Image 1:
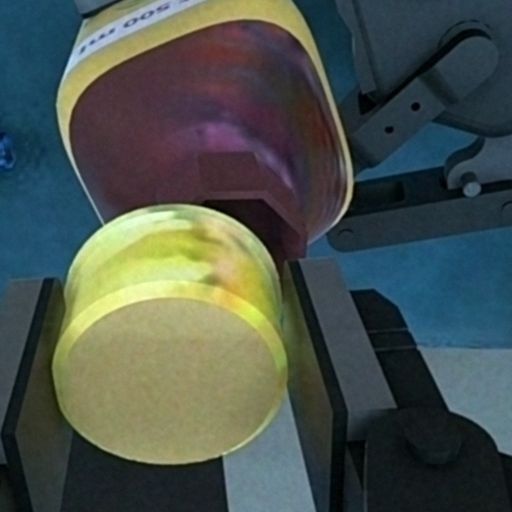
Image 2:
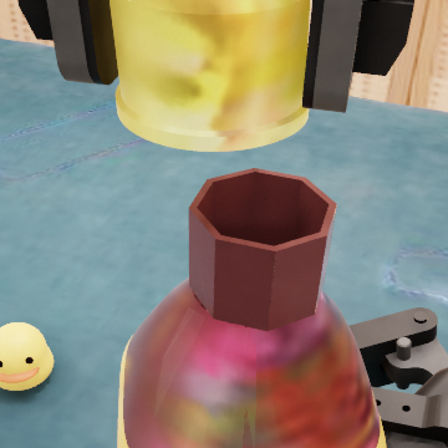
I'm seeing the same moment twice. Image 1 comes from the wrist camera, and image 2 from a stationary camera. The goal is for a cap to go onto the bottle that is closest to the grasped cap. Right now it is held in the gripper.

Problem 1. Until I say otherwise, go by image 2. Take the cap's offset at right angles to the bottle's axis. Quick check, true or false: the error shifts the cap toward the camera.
False

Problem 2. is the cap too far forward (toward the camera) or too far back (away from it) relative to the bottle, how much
too far back, 4.5 mm

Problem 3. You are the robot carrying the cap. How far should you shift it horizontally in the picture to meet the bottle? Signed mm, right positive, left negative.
+9.9 mm

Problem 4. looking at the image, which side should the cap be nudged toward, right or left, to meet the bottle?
right
